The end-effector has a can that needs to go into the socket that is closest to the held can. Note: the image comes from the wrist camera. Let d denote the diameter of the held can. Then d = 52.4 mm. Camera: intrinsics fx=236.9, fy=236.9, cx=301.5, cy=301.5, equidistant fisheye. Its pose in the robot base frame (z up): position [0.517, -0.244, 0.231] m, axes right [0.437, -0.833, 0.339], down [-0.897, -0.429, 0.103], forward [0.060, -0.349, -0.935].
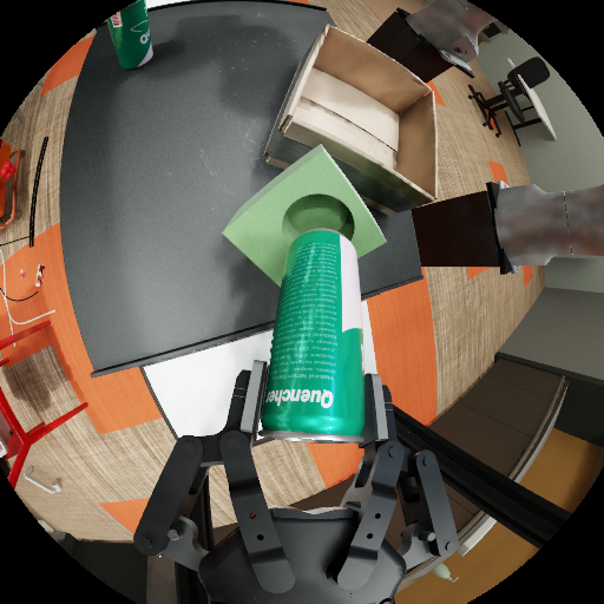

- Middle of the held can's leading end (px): [322, 251]
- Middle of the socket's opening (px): [318, 228]
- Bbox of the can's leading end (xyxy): [291, 227, 352, 272]
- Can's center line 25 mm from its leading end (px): [321, 275]
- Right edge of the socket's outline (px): [354, 226]
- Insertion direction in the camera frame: [0.04, -0.68, 0.73]
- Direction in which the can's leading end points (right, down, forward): [0.09, -0.81, 0.58]
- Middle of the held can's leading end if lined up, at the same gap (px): [318, 234]
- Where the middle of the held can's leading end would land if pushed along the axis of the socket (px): [321, 244]
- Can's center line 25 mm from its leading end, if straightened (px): [323, 270]

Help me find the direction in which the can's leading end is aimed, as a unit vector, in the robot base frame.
[0.80, 0.07, -0.60]

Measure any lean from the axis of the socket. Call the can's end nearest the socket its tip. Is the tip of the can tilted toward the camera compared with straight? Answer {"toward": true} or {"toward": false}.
{"toward": true}

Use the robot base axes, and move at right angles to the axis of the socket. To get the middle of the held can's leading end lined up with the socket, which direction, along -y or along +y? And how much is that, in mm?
11 mm +y

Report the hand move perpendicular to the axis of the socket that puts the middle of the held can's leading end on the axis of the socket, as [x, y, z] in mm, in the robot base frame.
[7.5, 10.7, 6.9]

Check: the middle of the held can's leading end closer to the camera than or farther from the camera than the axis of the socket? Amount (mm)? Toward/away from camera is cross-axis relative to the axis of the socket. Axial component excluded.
15 mm farther

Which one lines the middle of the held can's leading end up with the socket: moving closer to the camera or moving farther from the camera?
Closer

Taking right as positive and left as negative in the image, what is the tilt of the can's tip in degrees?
4°
